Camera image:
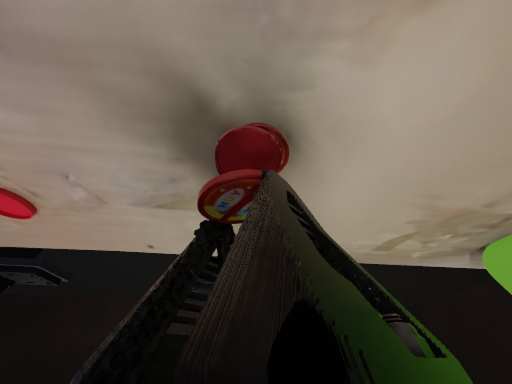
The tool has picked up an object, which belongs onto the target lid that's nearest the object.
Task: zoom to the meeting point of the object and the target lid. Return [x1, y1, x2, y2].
[190, 110, 340, 260]
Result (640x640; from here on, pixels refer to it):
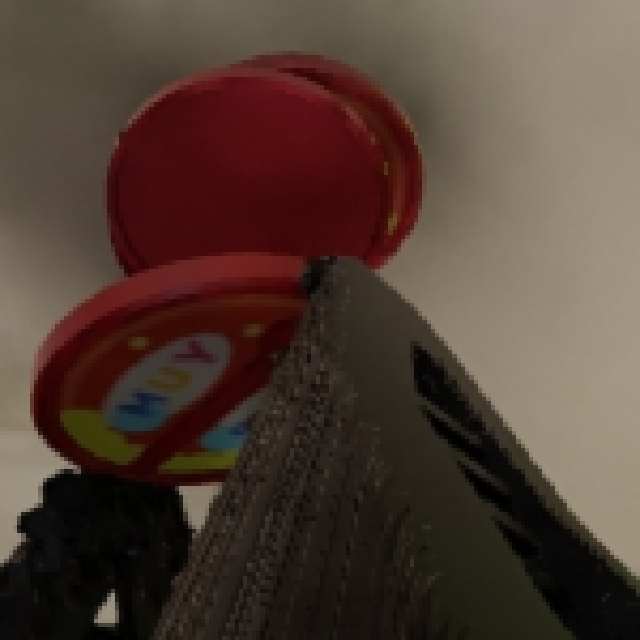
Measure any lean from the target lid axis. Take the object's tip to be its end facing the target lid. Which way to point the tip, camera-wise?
Away from the camera.
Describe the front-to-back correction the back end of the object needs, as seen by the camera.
Leaning toward the camera
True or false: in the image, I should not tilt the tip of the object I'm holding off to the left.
True
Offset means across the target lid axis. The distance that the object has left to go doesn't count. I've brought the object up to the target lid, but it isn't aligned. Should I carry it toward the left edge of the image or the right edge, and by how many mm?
The right edge, 2.0 mm
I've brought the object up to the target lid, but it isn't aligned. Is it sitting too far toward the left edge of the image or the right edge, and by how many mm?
The left edge, 2.0 mm
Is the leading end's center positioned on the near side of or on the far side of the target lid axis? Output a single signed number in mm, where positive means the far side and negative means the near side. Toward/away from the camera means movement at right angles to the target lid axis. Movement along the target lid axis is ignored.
+2.4
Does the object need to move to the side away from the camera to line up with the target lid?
No
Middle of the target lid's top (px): [248, 216]
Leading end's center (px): [220, 378]
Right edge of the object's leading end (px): [388, 361]
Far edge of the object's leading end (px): [207, 462]
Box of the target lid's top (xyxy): [106, 75, 391, 322]
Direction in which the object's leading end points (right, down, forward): [-0.20, -0.80, 0.57]
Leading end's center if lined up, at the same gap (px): [235, 368]
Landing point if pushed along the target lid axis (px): [236, 226]
